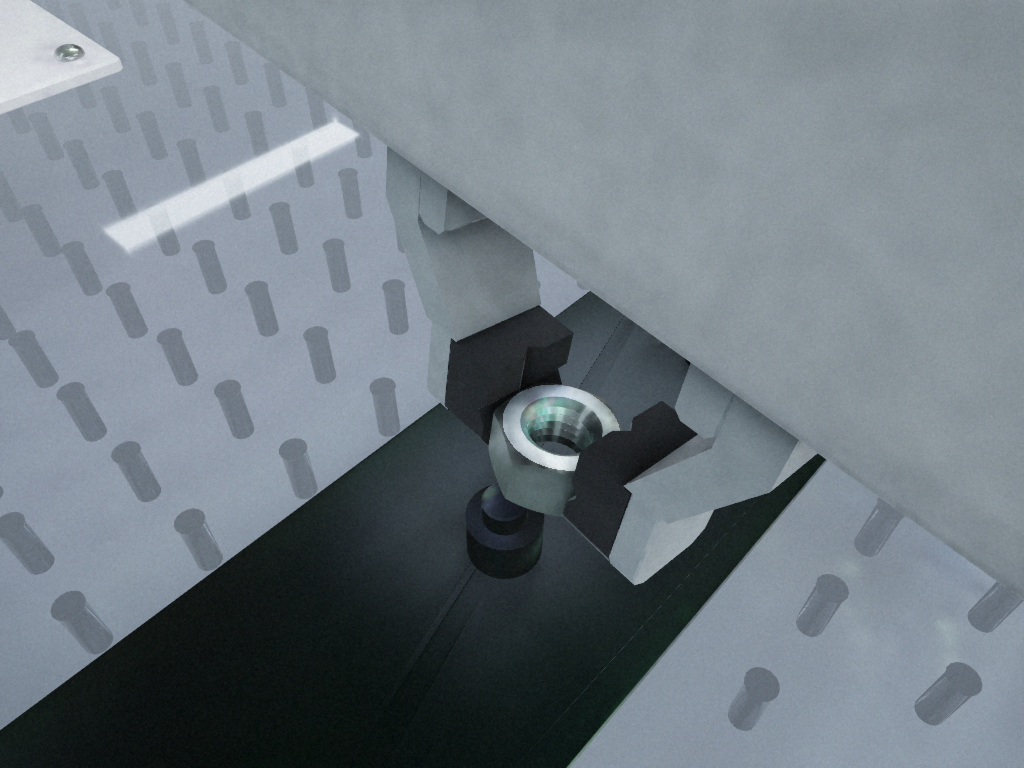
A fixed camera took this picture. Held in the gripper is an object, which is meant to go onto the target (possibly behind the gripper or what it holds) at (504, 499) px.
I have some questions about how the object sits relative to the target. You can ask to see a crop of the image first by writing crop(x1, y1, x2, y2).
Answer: crop(390, 310, 640, 560)
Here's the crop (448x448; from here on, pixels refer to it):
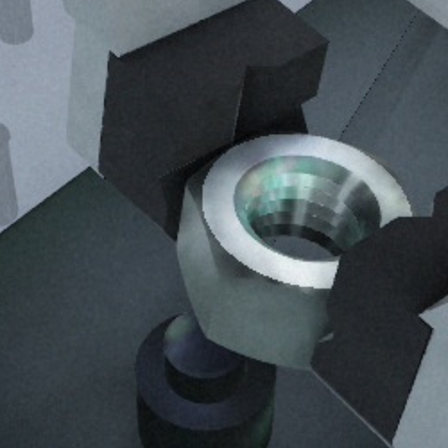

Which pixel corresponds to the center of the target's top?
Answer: [205, 340]

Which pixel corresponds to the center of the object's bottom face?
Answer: [288, 285]

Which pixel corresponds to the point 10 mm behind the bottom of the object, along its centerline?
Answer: [307, 208]

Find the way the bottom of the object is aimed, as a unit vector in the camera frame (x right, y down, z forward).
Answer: [-0.12, 0.73, 0.67]

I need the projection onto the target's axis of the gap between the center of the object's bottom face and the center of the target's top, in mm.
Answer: 13.0 mm

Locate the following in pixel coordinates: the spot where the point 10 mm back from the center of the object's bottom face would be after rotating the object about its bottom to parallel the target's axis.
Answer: [294, 215]

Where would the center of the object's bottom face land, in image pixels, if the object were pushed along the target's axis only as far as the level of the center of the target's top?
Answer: [282, 365]

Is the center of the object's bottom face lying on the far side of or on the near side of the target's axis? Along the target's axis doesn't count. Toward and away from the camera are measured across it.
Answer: near side

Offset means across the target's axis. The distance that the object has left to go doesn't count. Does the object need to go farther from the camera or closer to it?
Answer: Farther from the camera, by 2.5 mm.

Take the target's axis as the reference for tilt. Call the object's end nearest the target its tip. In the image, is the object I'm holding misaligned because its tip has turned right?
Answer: No

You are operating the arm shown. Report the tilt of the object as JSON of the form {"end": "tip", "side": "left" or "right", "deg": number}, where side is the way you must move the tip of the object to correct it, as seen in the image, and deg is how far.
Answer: {"end": "tip", "side": "right", "deg": 6}

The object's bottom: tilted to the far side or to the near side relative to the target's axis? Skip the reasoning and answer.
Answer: near side

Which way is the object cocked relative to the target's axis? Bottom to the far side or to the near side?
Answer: near side
